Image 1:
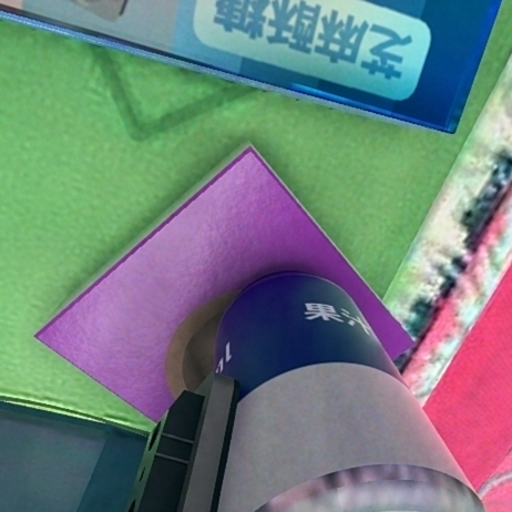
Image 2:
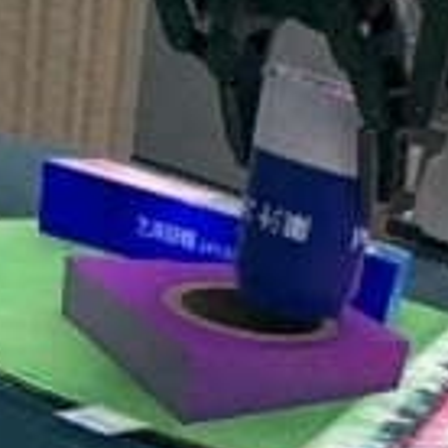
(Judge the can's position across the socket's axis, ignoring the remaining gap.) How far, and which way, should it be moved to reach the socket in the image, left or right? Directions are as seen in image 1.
15.9 mm left

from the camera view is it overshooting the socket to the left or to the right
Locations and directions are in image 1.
to the right

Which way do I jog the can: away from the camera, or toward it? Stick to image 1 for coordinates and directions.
away

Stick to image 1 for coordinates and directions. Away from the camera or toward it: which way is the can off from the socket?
toward

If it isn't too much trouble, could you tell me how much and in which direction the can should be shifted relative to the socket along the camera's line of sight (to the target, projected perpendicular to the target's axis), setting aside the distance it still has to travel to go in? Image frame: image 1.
17.4 mm away from the camera
